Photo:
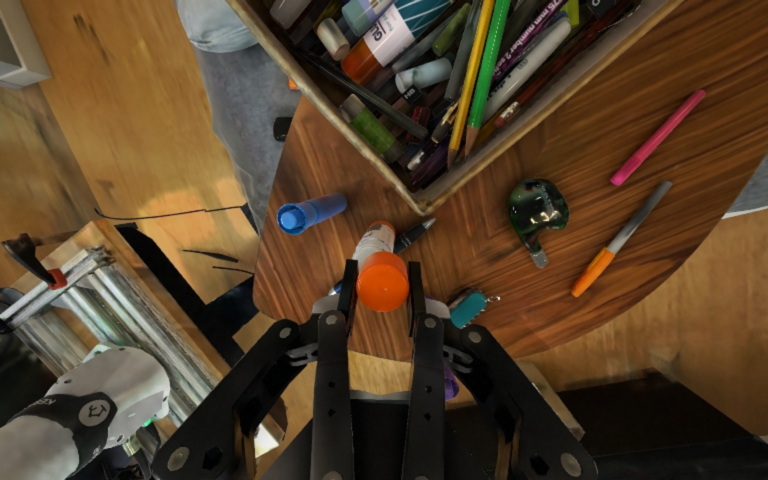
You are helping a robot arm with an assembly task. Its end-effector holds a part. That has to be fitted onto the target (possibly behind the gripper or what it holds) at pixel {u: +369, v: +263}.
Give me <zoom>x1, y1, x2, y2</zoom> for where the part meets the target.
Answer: <zoom>310, 200, 420, 310</zoom>
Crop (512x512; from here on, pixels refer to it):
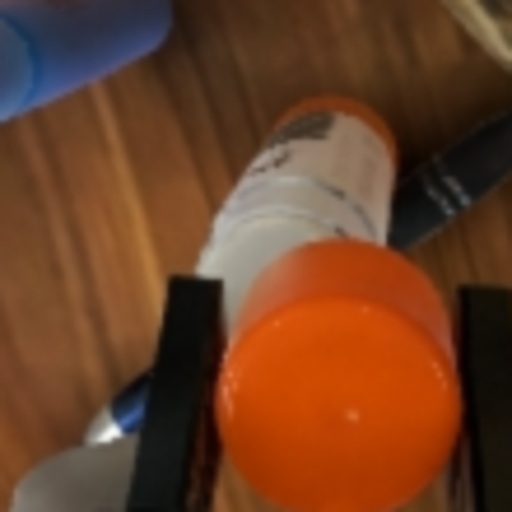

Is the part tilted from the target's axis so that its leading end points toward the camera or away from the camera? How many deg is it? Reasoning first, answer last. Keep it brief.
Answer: If it were straight, the part would be seen about 20° from end-on
It's seen about 19° from end-on
Its back end leans 20 - 19 = 1° toward the camera, so its leading end points away from the camera
So: 1° away
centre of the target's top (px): (279, 297)
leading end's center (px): (341, 339)
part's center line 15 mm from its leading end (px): (343, 381)
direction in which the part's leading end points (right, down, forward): [-0.01, -0.22, 0.98]
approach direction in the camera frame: [0.05, -0.22, 0.97]
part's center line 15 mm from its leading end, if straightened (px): (334, 382)
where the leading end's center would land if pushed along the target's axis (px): (346, 310)
